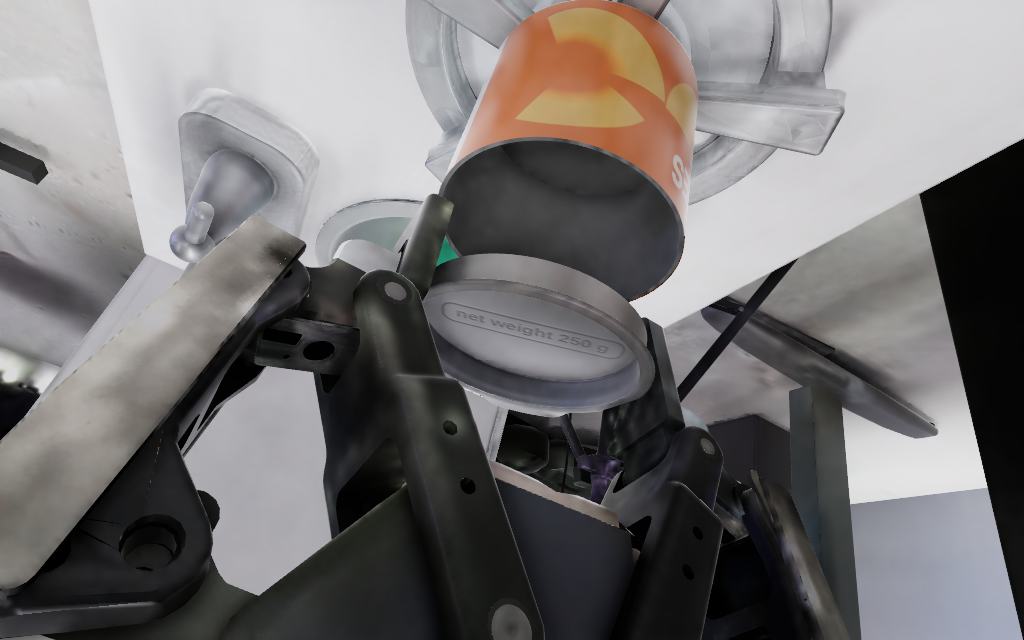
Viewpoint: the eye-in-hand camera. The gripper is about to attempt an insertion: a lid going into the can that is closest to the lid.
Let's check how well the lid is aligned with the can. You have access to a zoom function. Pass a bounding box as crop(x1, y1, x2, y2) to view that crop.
crop(260, 60, 760, 560)
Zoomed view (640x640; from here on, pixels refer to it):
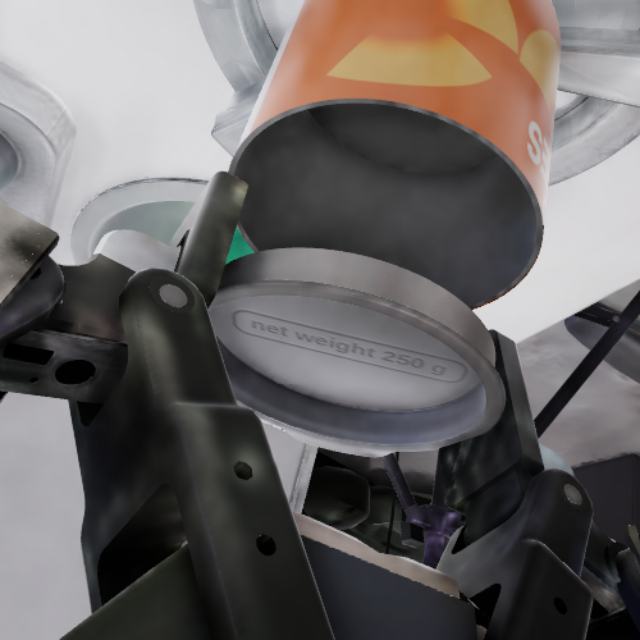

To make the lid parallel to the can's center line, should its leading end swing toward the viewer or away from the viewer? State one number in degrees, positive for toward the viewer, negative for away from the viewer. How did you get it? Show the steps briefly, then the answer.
Leading end at [344, 341]
10 mm back along its center line: [333, 384]
If it were straight, that would be at [333, 383]
The difference has a component of 0.4 px away from the viewer
At about 2.26 px/mm, that's 0.4 / 2.26 = 0.2 mm
Its rear end leans asin(0.2 / 10) = 1° that way, so its leading end points toward the viewer
Final answer: -1

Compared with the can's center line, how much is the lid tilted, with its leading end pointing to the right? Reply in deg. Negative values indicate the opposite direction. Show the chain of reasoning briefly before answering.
Leading end at [344, 341]
10 mm back along its center line: [333, 384]
If it were straight, that would be at [333, 383]
The difference has a component of 0.2 px to the right
At about 5.06 px/mm, that's 0.2 / 5.06 = 0.0 mm
Its rear end leans asin(0.0 / 10) = 0° that way
Final answer: 0

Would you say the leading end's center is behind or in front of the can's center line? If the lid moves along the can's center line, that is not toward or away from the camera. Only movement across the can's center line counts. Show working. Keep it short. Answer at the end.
Leading end at [344, 341], can at [378, 226]
Gap along the axis ≈ 20.8 mm
Pushed straight in, it lands at [365, 262]
Its miss has a component of 37.6 px away from the viewer
Scale that way ≈ 2.95 px/mm
Offset = 37.6 / 2.95 = 12.7 mm
Final answer: behind

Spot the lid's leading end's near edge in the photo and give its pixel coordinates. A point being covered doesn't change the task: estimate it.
[366, 256]

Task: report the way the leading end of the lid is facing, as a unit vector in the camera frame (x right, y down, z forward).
[0.23, -0.84, 0.49]

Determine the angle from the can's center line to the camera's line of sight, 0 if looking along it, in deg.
50 deg

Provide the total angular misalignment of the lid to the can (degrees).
1 deg
